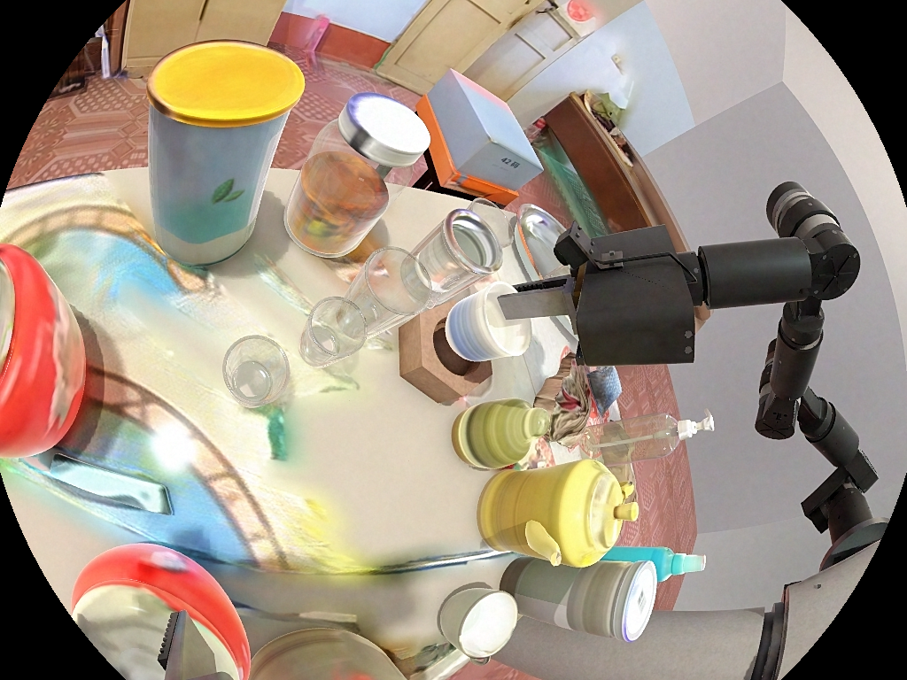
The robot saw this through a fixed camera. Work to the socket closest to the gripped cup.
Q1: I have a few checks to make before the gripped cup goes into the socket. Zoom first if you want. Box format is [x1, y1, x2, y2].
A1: [330, 260, 520, 450]
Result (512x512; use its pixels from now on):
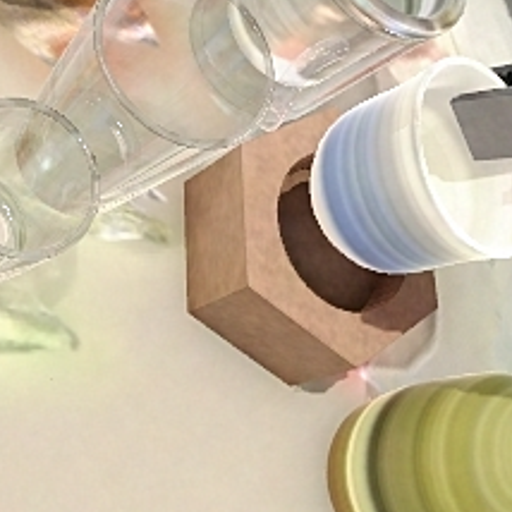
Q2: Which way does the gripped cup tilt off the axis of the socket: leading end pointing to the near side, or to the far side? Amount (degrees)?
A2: Near side, 1 degree
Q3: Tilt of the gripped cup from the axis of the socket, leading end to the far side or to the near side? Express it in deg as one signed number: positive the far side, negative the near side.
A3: -1
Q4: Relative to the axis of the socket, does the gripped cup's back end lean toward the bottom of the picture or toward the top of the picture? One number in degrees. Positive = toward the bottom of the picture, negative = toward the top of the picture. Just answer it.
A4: 5
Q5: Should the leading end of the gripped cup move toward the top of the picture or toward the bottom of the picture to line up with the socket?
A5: Down
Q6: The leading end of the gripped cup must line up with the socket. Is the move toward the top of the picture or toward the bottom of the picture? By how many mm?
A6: Down, 8.5 mm
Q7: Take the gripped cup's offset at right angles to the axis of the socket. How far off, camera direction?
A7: 10.1 mm too close to the camera.
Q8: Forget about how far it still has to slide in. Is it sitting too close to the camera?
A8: Yes
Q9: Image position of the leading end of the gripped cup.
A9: (353, 200)
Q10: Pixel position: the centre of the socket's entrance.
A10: (346, 230)
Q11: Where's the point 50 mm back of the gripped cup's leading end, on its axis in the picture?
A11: (466, 161)
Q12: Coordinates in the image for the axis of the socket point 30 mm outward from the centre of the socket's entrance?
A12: (402, 204)
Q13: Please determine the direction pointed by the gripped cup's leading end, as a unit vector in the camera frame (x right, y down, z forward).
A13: [-0.67, 0.23, 0.70]
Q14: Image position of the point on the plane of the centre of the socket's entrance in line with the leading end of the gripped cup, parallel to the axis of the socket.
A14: (318, 217)
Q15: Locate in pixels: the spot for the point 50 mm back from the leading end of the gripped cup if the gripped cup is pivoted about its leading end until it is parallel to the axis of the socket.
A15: (458, 147)
